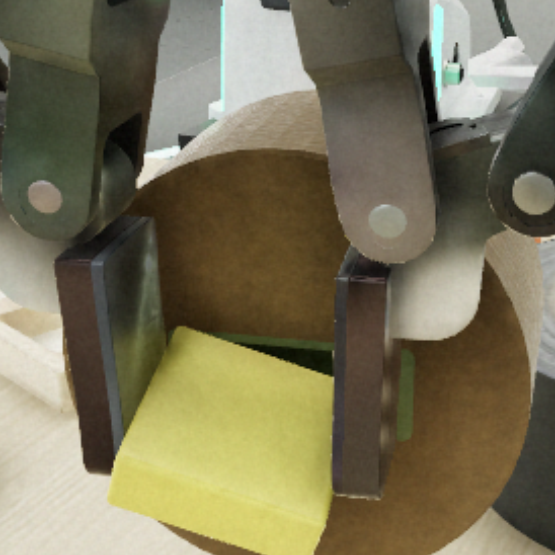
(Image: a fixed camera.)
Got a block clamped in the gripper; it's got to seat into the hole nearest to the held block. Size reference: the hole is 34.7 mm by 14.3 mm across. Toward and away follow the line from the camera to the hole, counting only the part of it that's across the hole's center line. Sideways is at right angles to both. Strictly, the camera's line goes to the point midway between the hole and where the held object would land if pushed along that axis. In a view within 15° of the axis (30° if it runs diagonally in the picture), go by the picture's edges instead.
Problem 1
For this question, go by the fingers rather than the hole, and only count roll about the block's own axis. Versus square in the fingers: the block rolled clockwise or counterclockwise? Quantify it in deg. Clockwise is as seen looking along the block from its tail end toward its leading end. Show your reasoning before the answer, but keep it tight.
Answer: Across its leading end, its midline runs from (171, 345) to (353, 407)
Square in the fingers, that would run from (171, 369) to (357, 384)
So it's rolled about 18° clockwise
Final answer: clockwise, 18 degrees
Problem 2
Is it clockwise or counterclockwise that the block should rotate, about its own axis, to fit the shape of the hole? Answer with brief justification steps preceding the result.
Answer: Across its leading end, its midline runs from (171, 345) to (353, 407)
Matched to the hole, that would run from (171, 369) to (357, 384)
So it's rolled about 19° clockwise
Final answer: counterclockwise
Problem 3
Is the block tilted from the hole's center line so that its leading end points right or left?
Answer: left
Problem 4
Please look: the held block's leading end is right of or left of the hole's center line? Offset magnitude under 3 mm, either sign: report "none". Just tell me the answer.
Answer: left
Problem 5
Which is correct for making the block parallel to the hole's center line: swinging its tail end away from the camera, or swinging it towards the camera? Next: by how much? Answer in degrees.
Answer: towards, 11 degrees
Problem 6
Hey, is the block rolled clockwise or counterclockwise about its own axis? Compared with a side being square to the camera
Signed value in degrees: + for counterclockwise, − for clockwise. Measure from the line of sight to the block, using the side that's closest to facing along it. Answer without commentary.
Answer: 1
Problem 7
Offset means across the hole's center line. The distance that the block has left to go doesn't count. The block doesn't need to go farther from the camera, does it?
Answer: Yes, it does.
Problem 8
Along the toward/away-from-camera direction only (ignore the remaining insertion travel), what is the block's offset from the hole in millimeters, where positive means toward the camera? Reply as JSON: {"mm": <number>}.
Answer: {"mm": 1.8}
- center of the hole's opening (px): (290, 385)
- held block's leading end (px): (263, 376)
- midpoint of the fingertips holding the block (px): (247, 467)
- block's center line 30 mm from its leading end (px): (216, 506)
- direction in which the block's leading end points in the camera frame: [0.15, -0.65, 0.75]
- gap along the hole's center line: 4.9 mm
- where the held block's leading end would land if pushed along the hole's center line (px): (270, 364)
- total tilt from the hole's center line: 13 degrees
